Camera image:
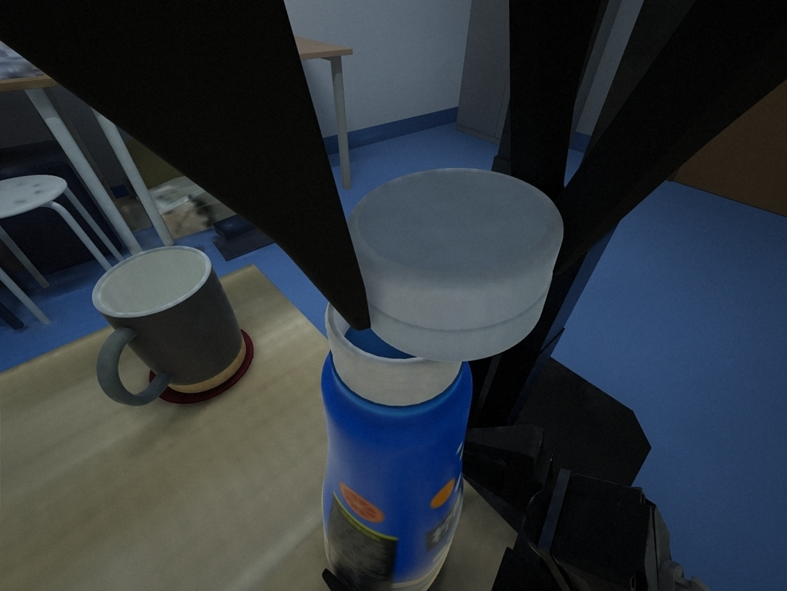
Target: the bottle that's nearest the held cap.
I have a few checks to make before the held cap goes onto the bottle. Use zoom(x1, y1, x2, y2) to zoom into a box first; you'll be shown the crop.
zoom(270, 90, 640, 460)
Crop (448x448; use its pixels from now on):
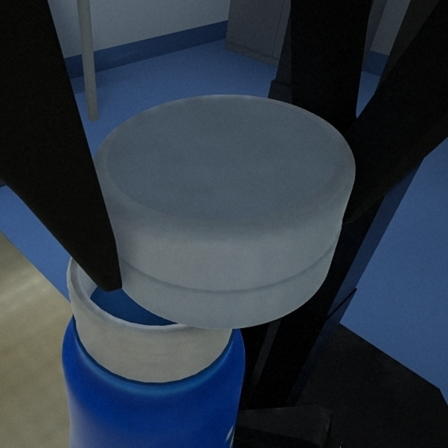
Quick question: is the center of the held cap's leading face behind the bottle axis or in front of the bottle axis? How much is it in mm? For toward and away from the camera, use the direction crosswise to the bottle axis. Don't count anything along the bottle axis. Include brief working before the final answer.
Leading end at (215, 240), bottle at (155, 262)
Gap along the axis ≈ 5.3 mm
Pushed straight on, it lands at (211, 260)
Its miss has a component of 8.1 px away from the viewer
Scale that way ≈ 3.53 px/mm
Offset = 8.1 / 3.53 = 2.3 mm
Answer: Behind, 2.3 mm
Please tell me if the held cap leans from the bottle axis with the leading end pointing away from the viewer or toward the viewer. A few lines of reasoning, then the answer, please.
Leading end at (215, 240)
20 mm back along its center line: (217, 148)
If it were straight, that would be at (230, 145)
The difference has a component of 2.6 px toward the viewer
At about 3.15 px/mm, that's 2.6 / 3.15 = 0.8 mm
Its rear end leans asin(0.8 / 20) = 2° that way, so its leading end points away from the viewer
Answer: Away
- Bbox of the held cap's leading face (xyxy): [108, 177, 329, 331]
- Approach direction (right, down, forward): [-0.01, 0.73, 0.68]
